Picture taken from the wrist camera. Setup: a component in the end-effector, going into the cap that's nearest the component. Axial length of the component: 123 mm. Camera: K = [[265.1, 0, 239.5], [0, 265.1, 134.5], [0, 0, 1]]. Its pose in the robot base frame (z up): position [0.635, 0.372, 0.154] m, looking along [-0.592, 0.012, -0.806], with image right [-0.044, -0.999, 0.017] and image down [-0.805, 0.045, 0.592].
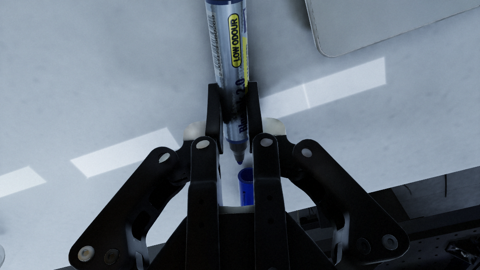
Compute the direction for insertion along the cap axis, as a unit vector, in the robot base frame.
[-1.00, 0.00, 0.00]
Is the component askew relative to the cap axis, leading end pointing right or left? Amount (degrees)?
1° right
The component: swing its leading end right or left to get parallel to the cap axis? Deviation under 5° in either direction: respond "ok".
ok
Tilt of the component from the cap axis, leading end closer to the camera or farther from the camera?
Farther
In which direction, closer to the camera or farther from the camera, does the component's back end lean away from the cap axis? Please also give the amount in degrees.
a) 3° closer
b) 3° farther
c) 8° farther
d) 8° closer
d
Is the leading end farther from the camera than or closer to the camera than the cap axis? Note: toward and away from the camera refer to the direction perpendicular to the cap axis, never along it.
Farther
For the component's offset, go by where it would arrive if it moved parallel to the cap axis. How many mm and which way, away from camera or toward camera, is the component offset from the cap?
2.5 mm away from the camera.
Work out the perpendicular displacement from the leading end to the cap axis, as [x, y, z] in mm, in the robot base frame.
[0.0, -6.6, 2.5]
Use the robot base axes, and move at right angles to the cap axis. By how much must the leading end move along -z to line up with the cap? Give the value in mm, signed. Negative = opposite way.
-2.5
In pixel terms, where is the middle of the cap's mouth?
(249, 175)
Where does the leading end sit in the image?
(240, 164)
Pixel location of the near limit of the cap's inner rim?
(249, 181)
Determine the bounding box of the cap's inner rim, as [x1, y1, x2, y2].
[240, 169, 258, 181]
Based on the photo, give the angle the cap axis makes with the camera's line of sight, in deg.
45
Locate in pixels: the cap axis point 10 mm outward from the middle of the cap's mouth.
(249, 165)
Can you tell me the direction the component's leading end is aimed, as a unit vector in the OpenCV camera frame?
[0.06, 0.72, 0.69]
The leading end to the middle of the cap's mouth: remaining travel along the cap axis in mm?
9.3 mm
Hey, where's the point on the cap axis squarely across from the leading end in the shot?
(249, 166)
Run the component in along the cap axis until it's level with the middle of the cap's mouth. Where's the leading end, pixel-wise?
(240, 173)
